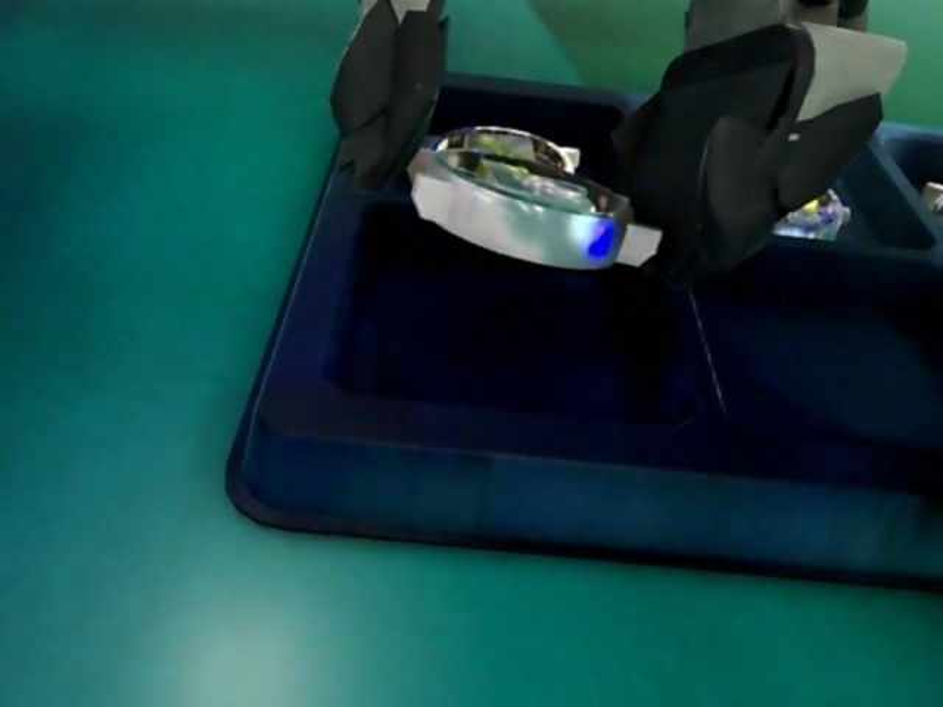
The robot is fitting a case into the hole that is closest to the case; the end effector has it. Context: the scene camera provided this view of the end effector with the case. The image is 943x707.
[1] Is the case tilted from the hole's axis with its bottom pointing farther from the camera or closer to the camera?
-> closer
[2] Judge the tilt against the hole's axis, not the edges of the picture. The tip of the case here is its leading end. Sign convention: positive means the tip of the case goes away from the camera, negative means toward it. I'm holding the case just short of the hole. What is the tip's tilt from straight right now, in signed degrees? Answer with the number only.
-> -15.5
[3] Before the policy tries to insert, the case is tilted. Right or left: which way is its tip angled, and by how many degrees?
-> Left, 7.1 degrees
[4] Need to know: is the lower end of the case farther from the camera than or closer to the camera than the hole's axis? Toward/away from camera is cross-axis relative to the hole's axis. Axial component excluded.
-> closer
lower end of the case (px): [518, 233]
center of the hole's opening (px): [511, 298]
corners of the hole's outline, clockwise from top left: [367, 199], [652, 230], [701, 428], [318, 390]
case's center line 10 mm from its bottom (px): [534, 179]
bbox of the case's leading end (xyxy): [419, 198, 617, 274]
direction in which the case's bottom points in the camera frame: [-0.25, 0.89, 0.38]
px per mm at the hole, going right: 5.3
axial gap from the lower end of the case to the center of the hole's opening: 14.7 mm
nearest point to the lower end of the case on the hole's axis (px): [521, 230]
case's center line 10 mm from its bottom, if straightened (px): [526, 183]
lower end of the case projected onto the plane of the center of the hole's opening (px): [508, 302]
